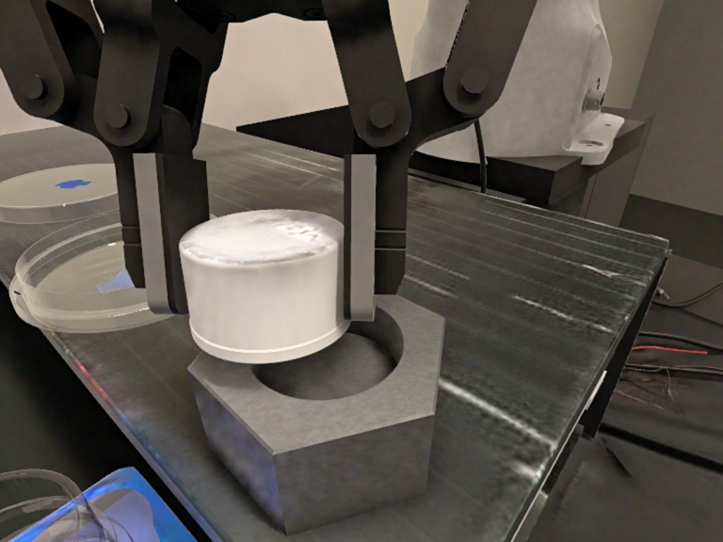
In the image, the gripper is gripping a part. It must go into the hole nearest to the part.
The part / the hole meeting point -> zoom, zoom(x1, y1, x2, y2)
zoom(50, 122, 470, 542)
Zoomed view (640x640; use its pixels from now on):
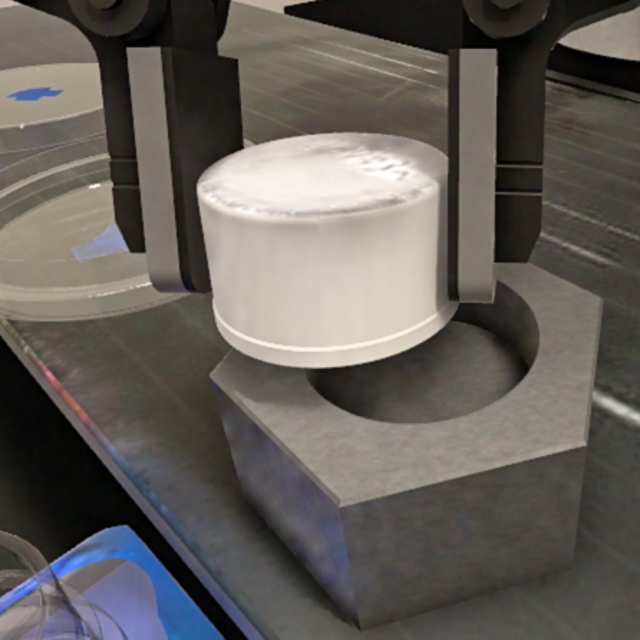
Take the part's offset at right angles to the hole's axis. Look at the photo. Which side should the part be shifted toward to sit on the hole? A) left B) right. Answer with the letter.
B
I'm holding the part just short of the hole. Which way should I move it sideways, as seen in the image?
Right.
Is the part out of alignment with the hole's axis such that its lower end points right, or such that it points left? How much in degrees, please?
1° left
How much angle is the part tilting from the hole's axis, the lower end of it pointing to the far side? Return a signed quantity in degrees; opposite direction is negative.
-6
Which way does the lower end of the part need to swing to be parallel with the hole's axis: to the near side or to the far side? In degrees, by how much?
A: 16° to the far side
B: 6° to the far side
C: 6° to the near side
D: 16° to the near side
B
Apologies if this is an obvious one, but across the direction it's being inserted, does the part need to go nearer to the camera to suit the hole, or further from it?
nearer
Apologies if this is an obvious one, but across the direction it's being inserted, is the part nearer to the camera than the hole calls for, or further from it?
further
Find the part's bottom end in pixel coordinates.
[342, 295]
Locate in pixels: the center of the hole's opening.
[420, 332]
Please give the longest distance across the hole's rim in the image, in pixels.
241
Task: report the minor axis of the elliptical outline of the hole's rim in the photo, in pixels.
157
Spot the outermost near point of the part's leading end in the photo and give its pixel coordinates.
[342, 368]
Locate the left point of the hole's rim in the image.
[298, 347]
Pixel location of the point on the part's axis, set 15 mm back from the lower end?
[334, 215]
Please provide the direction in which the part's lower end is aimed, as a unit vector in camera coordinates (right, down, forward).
[0.00, 0.91, 0.42]
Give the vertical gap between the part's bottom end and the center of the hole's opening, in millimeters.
8
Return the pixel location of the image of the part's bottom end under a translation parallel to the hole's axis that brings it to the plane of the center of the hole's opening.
[347, 330]
